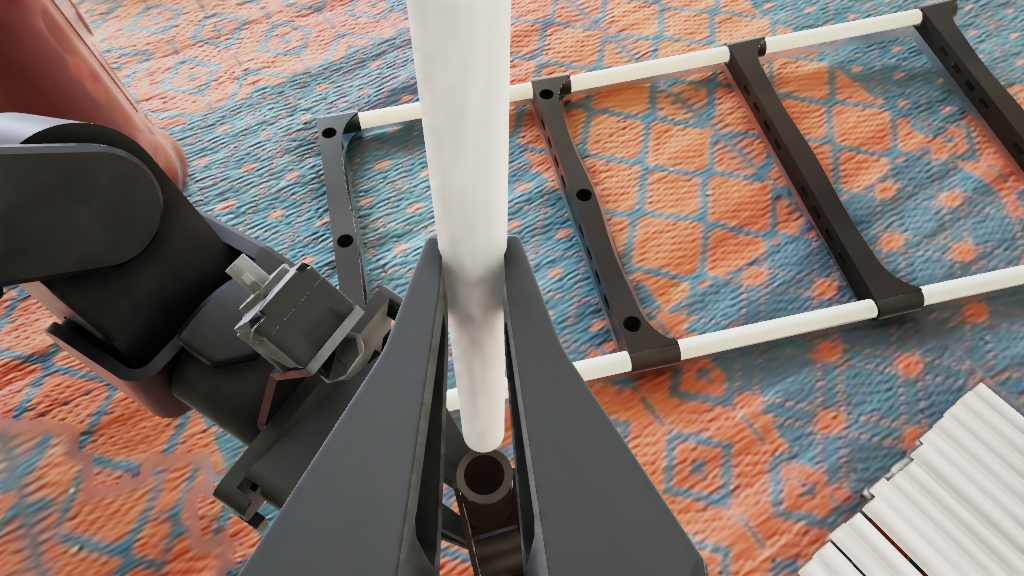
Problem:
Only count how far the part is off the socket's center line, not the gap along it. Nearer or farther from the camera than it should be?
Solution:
farther

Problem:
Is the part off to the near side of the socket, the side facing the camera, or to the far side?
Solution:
far

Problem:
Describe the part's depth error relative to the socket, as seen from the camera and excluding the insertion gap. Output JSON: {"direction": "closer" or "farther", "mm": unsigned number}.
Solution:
{"direction": "farther", "mm": 9.8}

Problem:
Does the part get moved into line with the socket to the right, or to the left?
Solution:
left

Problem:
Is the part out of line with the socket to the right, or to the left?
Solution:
right

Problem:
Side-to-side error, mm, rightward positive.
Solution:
0.8 mm
